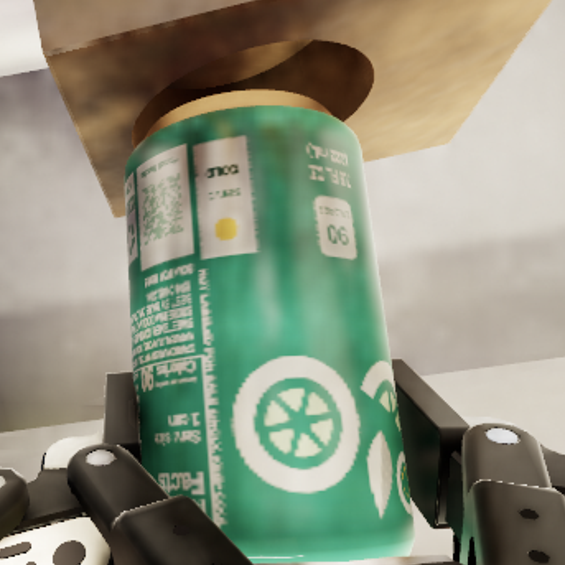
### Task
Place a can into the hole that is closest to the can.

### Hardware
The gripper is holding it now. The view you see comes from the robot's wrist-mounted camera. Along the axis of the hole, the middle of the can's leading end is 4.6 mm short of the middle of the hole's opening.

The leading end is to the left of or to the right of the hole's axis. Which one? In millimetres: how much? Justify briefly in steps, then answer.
Leading end at (236, 136), hole at (250, 116)
Gap along the axis ≈ 4.6 mm
Pushed straight in, it lands at (232, 120)
Its miss has a component of 18.4 px left
Scale that way ≈ 4.06 px/mm
Offset = 18.4 / 4.06 = 4.5 mm
So: 4.5 mm left

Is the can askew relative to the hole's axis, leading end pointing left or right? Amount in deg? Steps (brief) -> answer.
Leading end at (236, 136)
50 mm back along its center line: (254, 333)
If it were straight, that would be at (286, 328)
The difference has a component of 31.6 px left
At about 4.39 px/mm, that's 31.6 / 4.39 = 7.2 mm
Its rear end leans asin(7.2 / 50) = 8° that way, so its leading end points right
So: 8 degrees right
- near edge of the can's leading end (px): (223, 89)
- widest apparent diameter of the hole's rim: 252 px
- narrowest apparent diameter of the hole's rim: 112 px
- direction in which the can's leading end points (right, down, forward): [-0.04, -0.97, 0.26]
